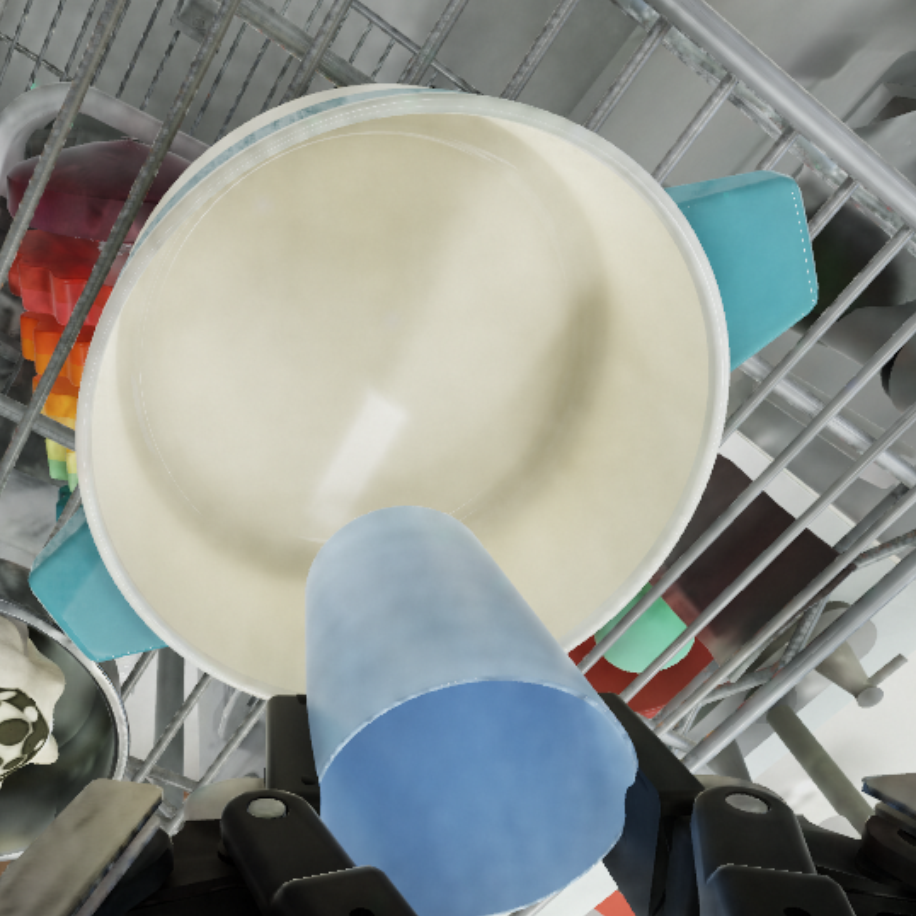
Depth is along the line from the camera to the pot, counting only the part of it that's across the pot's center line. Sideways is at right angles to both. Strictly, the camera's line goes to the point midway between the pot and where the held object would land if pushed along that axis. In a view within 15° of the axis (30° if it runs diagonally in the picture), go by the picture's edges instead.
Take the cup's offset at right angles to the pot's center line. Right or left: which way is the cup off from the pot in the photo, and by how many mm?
Left, 9.8 mm
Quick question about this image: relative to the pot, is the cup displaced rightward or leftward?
It's displaced leftward.
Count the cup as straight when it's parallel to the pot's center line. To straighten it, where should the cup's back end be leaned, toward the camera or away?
It should be leaned away from the camera.
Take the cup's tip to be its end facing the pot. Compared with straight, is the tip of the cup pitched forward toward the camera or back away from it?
The tip is pitched back away from the camera.
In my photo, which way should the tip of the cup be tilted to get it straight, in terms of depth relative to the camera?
Toward the camera
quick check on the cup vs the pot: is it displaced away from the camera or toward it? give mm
away from the camera, 24.9 mm
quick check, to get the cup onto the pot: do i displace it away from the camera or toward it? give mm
toward the camera, 24.9 mm
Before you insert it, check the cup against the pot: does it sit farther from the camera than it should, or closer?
Farther
